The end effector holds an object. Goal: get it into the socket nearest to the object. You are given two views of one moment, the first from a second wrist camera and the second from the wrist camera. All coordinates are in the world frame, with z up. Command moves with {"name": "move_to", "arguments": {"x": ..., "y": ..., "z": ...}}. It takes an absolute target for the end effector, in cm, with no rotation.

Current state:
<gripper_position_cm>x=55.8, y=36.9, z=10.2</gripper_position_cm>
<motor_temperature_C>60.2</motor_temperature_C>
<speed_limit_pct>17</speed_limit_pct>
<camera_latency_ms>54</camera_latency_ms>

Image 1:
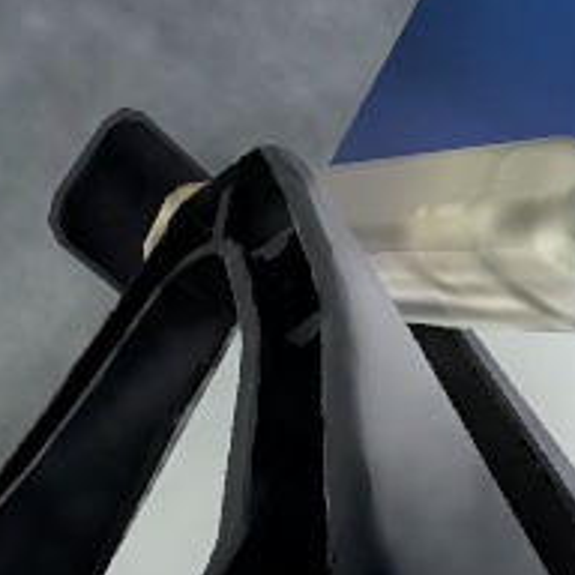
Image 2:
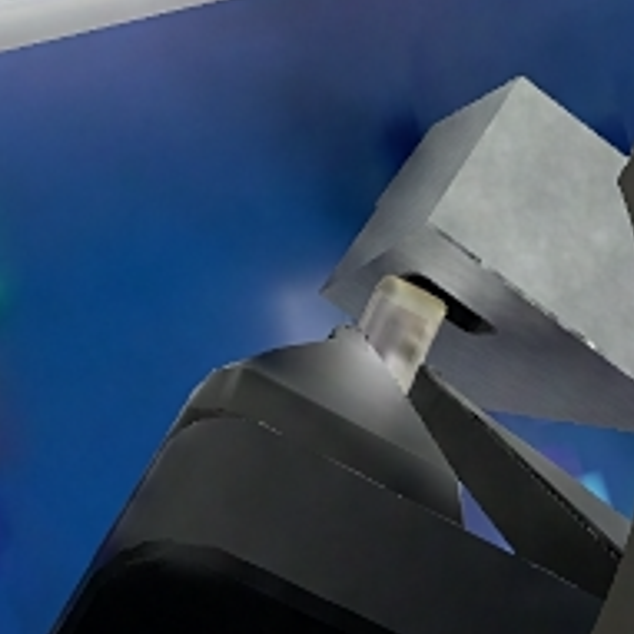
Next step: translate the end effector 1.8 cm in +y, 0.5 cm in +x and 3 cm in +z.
{"name": "move_to", "arguments": {"x": 56.3, "y": 38.7, "z": 13.2}}
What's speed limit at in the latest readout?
17%
